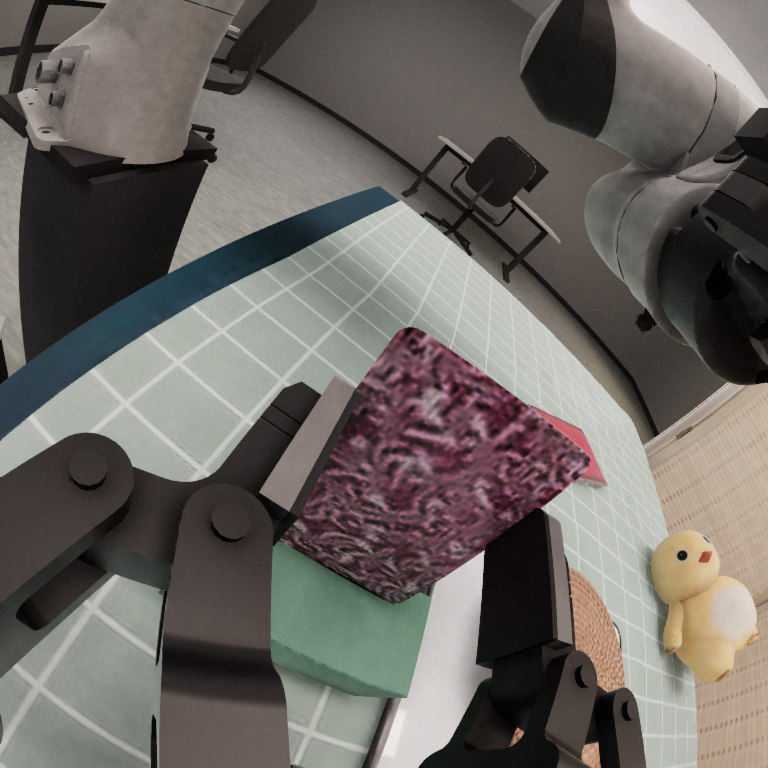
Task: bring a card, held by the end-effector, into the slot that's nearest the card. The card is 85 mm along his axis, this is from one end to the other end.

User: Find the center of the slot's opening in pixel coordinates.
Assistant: [320, 559]
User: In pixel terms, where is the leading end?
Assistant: [329, 569]
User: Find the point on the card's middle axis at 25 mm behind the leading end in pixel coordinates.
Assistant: [367, 537]
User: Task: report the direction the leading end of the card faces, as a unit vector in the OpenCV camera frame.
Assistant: [-0.54, 0.70, 0.47]
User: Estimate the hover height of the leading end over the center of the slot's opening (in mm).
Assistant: 2
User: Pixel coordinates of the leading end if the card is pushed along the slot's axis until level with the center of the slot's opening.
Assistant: [326, 570]
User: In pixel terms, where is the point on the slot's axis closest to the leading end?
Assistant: [323, 558]
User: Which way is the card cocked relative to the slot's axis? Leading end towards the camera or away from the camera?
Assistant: towards
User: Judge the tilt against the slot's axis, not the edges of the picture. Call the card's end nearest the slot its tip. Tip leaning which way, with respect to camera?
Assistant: Toward the camera.
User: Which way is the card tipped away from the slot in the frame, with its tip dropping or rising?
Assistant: dropping
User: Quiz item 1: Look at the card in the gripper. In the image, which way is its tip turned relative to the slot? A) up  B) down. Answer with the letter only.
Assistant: B
